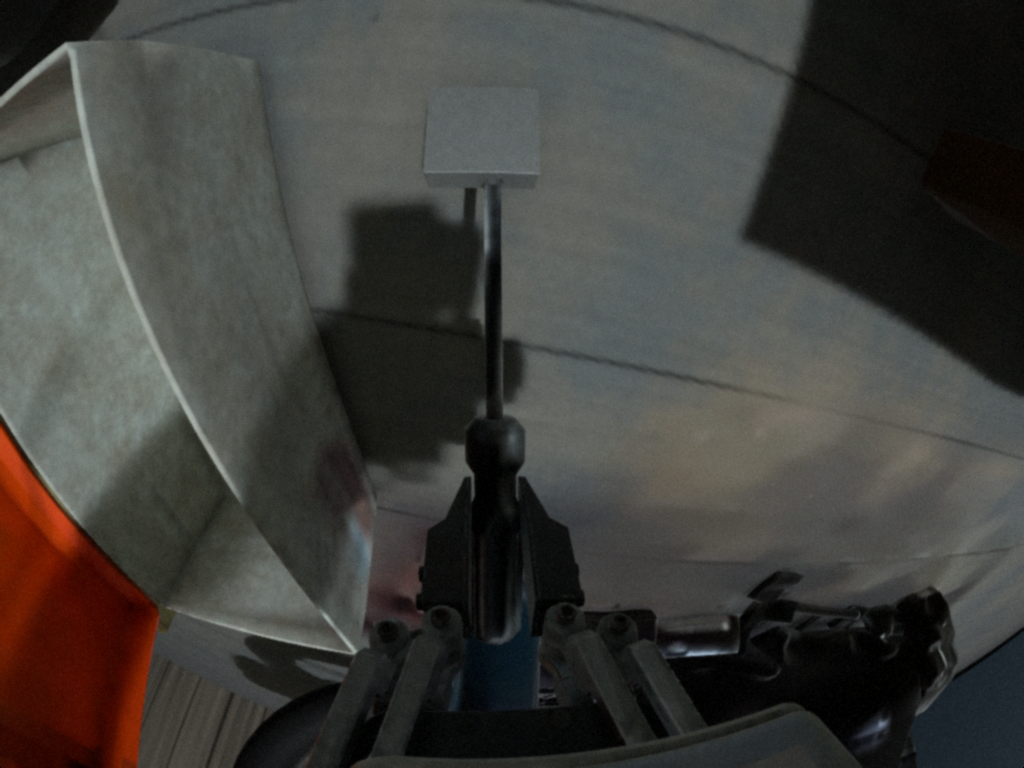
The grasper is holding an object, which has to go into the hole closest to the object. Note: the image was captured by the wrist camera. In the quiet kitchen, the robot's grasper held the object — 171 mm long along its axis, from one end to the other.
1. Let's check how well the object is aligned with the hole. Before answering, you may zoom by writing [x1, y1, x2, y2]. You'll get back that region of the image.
[420, 160, 540, 280]
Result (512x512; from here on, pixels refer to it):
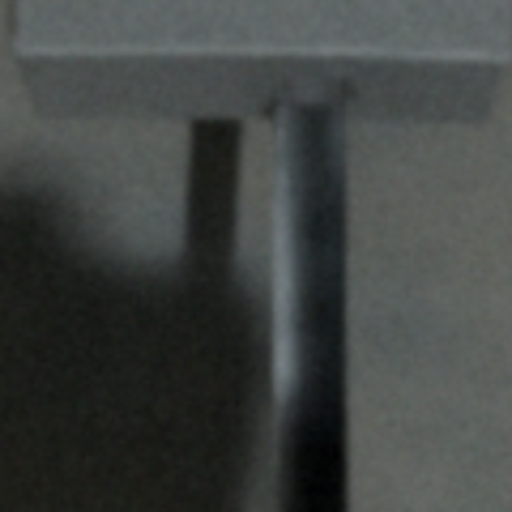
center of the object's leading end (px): (311, 105)
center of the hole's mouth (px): (312, 91)
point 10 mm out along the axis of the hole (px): (310, 207)
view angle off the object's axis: 73 degrees
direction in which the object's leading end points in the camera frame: [0.01, -0.99, -0.15]
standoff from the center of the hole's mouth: 2 mm
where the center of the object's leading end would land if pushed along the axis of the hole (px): (311, 82)
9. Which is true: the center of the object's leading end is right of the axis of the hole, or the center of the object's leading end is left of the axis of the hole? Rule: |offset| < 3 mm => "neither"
neither
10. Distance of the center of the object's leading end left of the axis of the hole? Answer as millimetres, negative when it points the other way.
0
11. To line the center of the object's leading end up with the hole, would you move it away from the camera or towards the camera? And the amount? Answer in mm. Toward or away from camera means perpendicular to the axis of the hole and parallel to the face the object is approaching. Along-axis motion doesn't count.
away, 2 mm
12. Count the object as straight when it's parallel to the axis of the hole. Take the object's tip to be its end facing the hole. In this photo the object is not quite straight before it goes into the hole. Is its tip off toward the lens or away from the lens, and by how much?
Toward the lens, 4°
